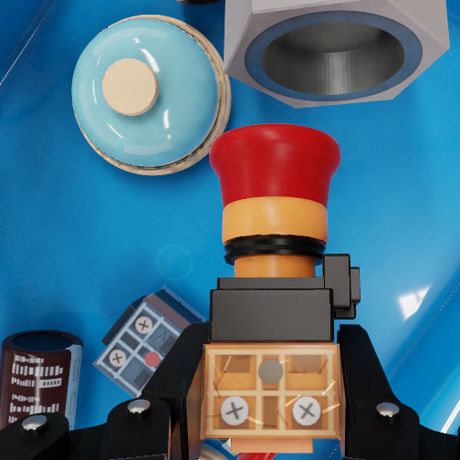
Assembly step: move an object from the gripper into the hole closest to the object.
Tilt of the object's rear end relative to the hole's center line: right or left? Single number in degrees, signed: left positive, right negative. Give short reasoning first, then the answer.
Leading end at (275, 143)
50 mm back along its center line: (274, 316)
If it were straight, that would be at (275, 315)
The difference has a component of 0.9 px left
At about 3.69 px/mm, that's 0.9 / 3.69 = 0.2 mm
Its rear end leans asin(0.2 / 50) = 0° that way
Final answer: 0
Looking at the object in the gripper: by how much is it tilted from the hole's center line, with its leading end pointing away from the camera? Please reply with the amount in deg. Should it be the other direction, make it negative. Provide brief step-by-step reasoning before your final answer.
If it were straight, the object would be seen about 68° from end-on
It's seen about 69° from end-on
Its rear end leans 69 - 68 = 1° away from the camera, so its leading end points toward the camera
Final answer: -1
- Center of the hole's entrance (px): (332, 62)
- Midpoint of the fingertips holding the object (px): (275, 360)
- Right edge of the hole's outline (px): (404, 60)
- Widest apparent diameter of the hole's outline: 144 px
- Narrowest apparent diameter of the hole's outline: 72 px
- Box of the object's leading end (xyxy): [213, 118, 337, 163]
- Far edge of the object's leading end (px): (278, 163)
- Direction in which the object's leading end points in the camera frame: [0.00, -0.97, 0.25]
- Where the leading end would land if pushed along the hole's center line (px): (275, 65)
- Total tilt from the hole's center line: 1°
